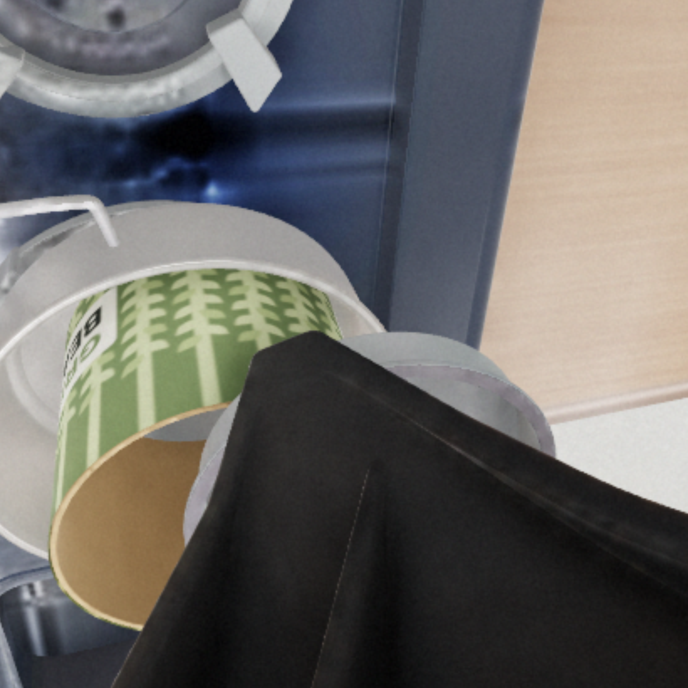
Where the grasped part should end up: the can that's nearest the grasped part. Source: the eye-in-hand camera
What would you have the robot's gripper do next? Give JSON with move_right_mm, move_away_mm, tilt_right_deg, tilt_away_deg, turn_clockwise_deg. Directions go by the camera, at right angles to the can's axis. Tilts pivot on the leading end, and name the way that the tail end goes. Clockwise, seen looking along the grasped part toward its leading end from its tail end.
{"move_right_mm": -26.5, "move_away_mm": 12.5, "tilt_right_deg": 4, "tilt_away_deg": 0, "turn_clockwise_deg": 0}
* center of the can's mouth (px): [230, 525]
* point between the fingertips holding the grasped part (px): [383, 441]
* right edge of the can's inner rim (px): [385, 475]
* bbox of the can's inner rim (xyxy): [59, 406, 385, 628]
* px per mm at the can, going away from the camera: 3.4
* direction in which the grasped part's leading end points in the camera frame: [-0.21, -0.48, 0.85]
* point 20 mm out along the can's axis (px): [245, 631]
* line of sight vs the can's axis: 54 degrees
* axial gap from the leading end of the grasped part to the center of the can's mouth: 4.1 mm
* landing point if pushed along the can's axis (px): [359, 438]
